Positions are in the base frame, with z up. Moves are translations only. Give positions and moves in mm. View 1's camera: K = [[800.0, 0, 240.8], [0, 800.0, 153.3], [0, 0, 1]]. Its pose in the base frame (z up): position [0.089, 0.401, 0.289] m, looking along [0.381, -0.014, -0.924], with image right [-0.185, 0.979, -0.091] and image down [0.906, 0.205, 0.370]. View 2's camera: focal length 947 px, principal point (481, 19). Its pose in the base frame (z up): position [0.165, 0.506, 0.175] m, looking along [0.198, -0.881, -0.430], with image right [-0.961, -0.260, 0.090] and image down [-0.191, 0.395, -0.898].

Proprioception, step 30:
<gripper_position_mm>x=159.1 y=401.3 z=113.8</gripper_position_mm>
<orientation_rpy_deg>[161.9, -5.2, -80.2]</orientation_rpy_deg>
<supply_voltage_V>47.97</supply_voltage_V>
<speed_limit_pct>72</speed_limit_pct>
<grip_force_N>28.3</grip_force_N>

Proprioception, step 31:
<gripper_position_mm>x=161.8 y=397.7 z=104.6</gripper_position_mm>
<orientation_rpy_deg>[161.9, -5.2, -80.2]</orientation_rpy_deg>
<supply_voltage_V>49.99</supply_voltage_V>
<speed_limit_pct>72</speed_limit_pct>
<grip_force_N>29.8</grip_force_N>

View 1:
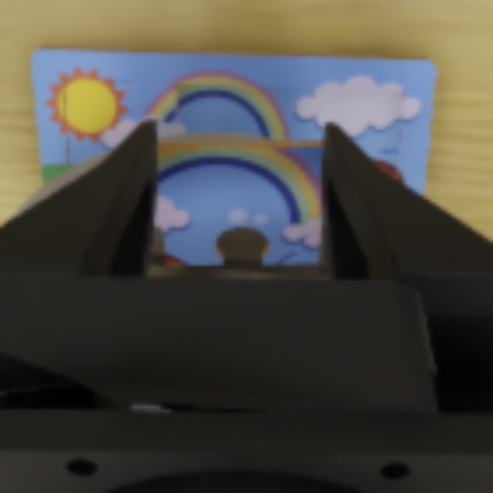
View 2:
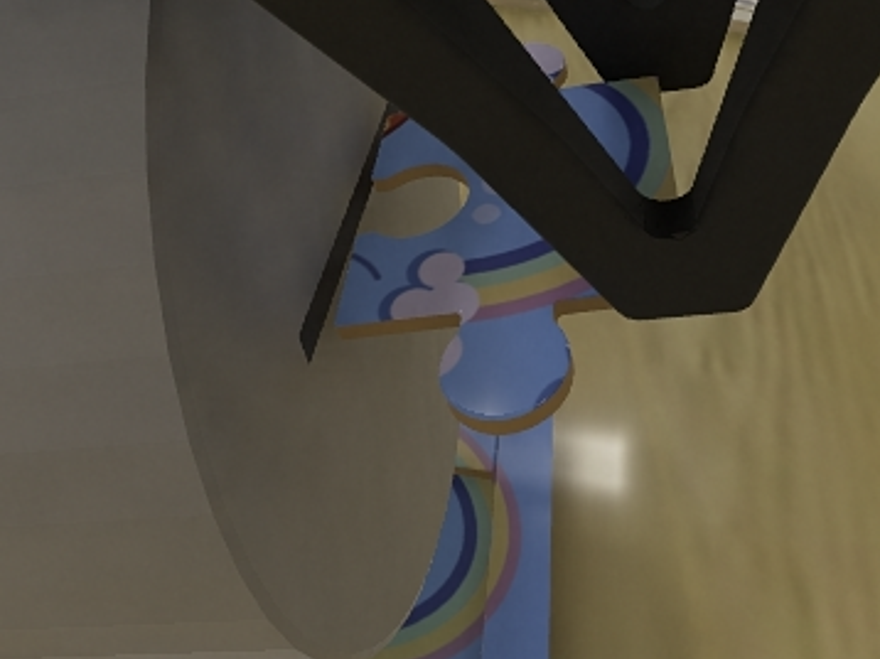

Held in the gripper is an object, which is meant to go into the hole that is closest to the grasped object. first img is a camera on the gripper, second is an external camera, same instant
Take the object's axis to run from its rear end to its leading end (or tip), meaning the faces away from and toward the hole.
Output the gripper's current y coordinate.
397.7 mm

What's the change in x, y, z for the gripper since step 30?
x=2.7 y=-3.6 z=-9.2

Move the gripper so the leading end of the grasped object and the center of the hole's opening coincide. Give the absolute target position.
x=165.7 y=386.1 z=103.1
